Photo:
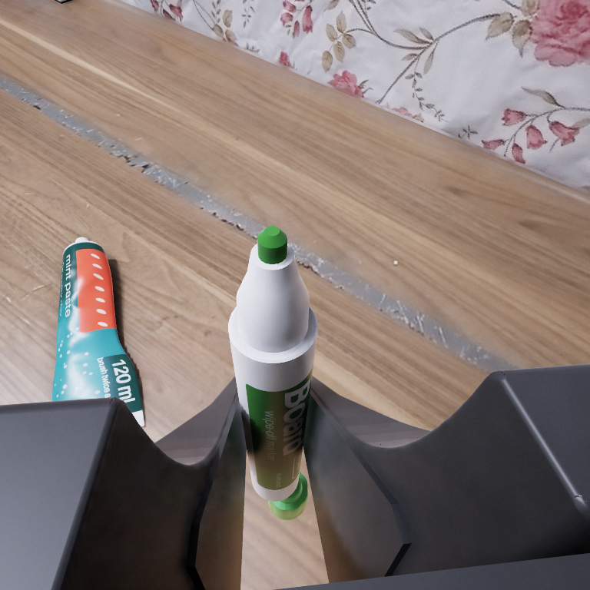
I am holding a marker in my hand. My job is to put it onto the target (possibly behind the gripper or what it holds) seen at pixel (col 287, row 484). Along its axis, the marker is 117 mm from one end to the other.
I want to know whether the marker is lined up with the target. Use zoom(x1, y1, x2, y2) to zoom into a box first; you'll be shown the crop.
zoom(220, 430, 320, 530)
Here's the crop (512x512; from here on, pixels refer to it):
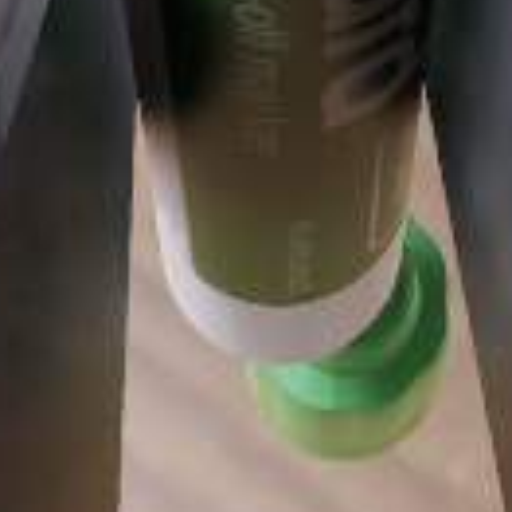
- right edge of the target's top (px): (417, 277)
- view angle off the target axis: 12°
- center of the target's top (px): (347, 277)
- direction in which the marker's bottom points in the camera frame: [-0.03, 0.65, 0.76]
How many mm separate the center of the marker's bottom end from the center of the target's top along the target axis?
Can't tell exactly from nearly end-on: roughly 8 to 27 mm. A side view would settle it.
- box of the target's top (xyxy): [278, 204, 416, 353]
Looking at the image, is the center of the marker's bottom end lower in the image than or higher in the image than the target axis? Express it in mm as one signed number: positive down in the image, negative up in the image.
0.3
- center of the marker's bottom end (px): (282, 237)
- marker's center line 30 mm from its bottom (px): (280, 75)
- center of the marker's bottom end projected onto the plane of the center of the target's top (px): (286, 281)
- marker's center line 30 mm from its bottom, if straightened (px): (273, 115)
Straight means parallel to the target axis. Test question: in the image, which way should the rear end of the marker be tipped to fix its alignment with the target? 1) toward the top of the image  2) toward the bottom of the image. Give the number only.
2
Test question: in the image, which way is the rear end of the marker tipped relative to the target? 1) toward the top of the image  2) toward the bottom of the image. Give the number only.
1
